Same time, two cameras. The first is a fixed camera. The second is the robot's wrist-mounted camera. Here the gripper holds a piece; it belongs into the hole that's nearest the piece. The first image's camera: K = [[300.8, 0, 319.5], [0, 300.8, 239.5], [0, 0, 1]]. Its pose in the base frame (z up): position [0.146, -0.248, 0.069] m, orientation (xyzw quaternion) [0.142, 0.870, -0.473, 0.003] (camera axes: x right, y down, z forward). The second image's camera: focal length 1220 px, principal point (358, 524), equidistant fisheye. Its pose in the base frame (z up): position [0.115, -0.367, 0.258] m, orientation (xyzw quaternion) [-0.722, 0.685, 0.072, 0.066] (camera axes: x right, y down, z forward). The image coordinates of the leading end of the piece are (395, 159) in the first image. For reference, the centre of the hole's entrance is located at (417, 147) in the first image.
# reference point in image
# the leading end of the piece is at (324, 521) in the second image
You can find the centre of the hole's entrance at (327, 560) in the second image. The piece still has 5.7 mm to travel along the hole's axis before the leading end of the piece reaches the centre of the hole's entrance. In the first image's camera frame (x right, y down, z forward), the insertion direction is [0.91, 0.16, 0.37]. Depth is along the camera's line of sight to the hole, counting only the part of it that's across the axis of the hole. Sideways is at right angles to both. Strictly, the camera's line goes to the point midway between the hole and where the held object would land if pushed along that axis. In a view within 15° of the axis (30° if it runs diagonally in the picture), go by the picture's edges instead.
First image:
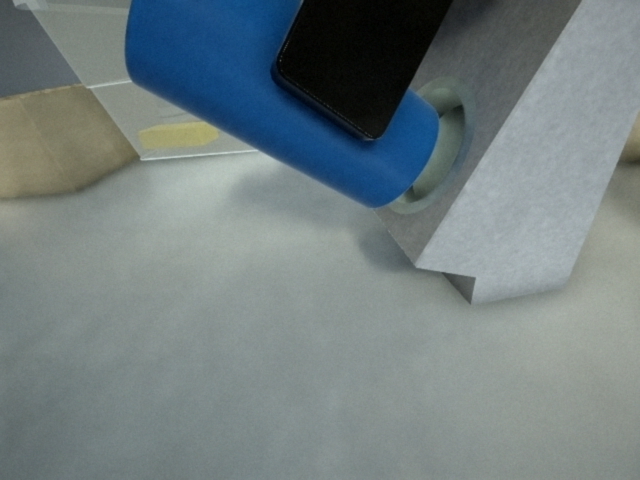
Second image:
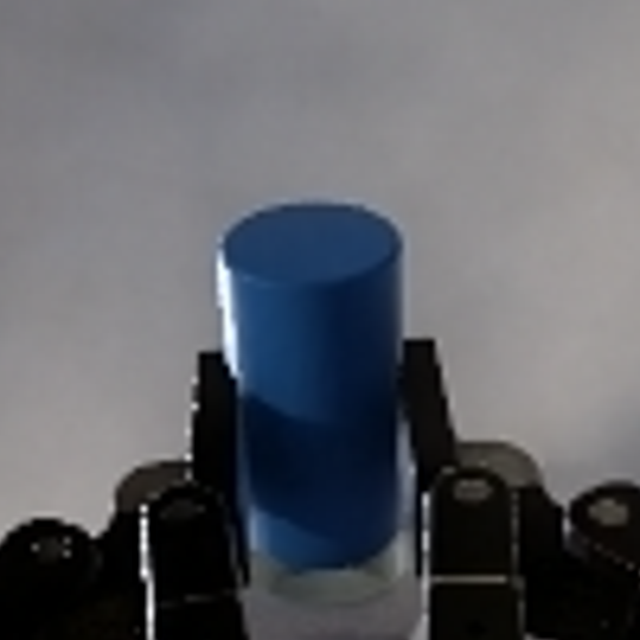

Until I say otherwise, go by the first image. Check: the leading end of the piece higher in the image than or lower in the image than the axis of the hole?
lower

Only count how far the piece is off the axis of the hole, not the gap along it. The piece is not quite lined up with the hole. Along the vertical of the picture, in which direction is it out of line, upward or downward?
Downward

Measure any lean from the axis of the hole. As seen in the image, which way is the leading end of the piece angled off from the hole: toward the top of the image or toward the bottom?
bottom
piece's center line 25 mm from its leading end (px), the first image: (312, 105)
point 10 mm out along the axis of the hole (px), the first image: (386, 136)
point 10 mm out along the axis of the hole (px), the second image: (324, 511)
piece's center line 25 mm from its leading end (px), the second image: (318, 409)
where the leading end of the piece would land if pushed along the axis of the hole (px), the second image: (326, 548)
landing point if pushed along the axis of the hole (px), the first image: (412, 164)
